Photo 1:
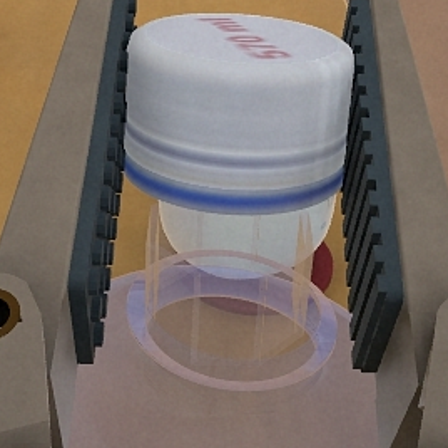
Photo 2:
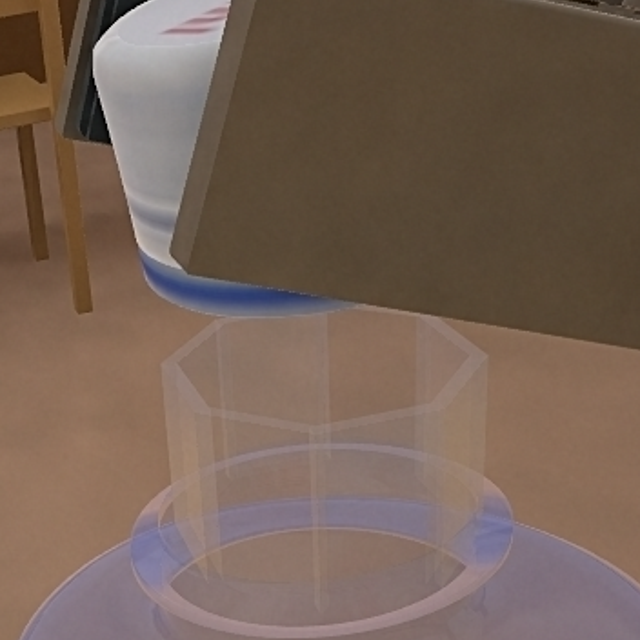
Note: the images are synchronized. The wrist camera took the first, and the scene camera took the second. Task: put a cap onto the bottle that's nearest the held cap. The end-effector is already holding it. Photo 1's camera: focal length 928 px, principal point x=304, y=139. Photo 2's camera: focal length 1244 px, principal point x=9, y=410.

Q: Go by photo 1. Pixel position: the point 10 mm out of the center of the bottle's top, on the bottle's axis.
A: x=233, y=174

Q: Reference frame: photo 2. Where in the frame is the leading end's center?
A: x=338, y=226

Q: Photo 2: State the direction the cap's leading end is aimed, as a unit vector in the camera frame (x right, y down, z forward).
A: [0.29, 0.85, 0.44]

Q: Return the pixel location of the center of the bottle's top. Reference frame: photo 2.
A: x=319, y=360

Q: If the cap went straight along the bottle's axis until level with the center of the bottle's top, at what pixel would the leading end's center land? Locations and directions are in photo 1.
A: x=230, y=234

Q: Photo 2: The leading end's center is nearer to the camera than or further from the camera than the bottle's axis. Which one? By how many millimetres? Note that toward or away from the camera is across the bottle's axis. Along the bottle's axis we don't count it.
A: Further, 0.8 mm

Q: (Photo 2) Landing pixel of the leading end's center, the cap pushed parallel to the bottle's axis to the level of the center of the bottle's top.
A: x=340, y=355

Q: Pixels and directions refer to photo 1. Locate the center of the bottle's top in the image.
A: x=229, y=227

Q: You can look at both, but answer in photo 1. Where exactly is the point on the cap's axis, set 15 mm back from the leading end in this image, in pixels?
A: x=240, y=75

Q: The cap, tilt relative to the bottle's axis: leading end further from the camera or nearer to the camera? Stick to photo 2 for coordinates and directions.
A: Further

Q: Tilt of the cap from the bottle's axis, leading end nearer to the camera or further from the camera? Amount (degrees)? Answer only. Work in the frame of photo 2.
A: Further, 3°

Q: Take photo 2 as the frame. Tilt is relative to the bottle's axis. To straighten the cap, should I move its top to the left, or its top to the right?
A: Top to the right

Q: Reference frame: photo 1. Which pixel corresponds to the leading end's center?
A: x=234, y=169

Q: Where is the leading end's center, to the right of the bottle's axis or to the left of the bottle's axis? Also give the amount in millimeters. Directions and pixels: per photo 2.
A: Right, 1.9 mm

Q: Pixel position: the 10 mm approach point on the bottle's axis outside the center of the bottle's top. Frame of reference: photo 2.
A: x=316, y=254

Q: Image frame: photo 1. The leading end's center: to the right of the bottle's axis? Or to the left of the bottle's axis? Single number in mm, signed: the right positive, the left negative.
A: 0.1
